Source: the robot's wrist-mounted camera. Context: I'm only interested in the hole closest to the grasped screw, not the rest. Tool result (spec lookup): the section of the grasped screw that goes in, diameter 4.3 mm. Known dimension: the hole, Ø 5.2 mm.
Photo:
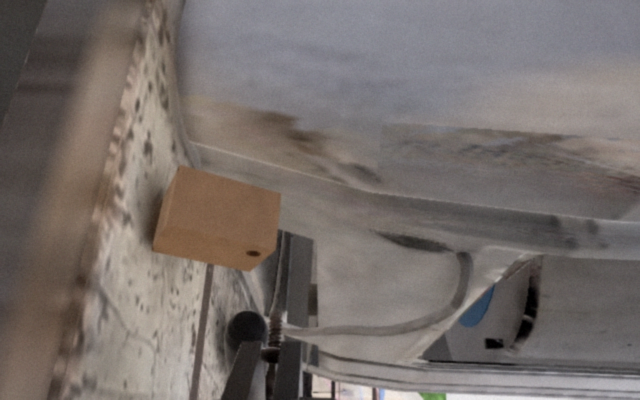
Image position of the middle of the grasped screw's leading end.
(276, 310)
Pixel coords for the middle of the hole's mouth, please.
(253, 253)
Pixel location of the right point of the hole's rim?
(260, 254)
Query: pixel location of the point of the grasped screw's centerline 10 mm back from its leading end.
(274, 339)
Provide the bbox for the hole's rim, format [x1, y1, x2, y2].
[245, 250, 260, 256]
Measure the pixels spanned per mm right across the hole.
2.9
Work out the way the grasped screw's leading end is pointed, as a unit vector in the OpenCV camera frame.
[0.02, -0.80, 0.60]
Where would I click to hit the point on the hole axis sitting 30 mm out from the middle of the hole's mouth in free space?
(242, 341)
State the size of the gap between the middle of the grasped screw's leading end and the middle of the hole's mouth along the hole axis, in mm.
18.8
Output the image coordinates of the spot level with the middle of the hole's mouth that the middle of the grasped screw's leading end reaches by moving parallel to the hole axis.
(281, 257)
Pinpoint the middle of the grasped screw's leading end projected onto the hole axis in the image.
(246, 306)
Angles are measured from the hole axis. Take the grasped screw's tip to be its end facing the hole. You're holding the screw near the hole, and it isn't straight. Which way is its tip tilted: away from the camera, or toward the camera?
away
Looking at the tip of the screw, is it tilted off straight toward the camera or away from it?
Away
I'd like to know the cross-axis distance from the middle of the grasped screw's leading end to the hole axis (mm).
9.9
